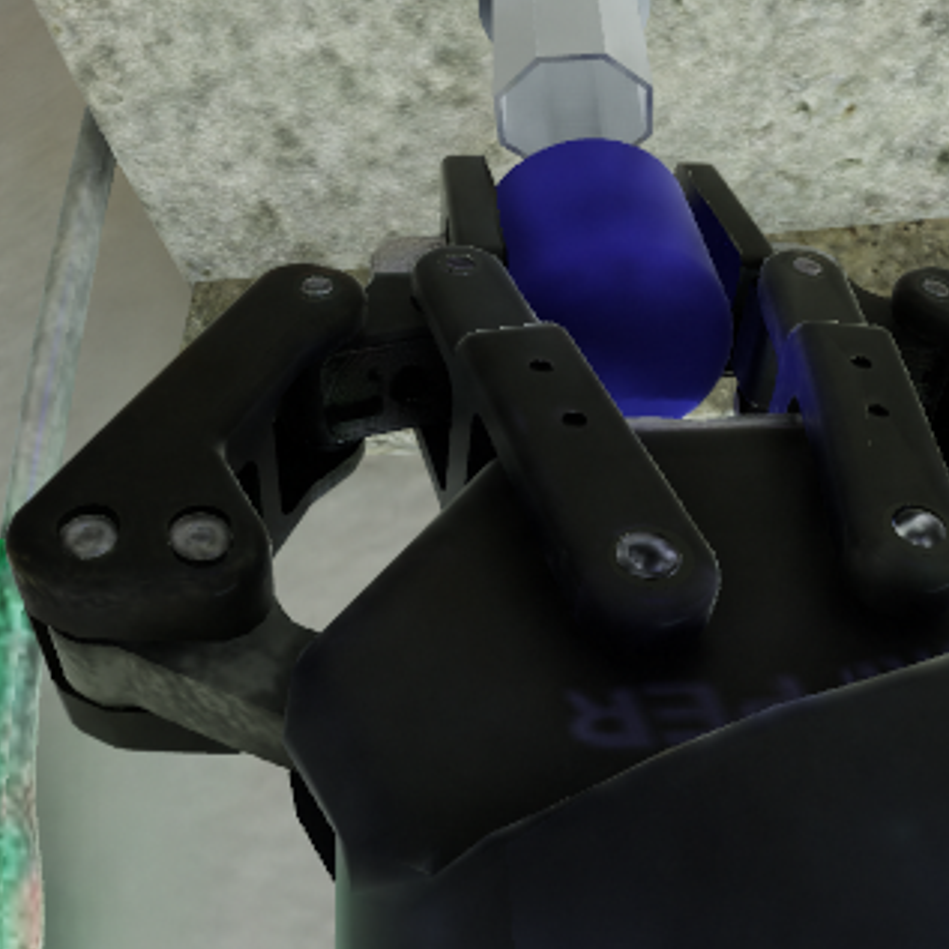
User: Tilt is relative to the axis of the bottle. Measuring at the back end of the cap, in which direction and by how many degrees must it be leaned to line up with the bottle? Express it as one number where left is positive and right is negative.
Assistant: +6°
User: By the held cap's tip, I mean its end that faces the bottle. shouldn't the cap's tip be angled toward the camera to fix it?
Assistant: yes
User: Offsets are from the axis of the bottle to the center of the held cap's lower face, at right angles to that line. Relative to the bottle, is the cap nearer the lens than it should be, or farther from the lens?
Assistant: Farther
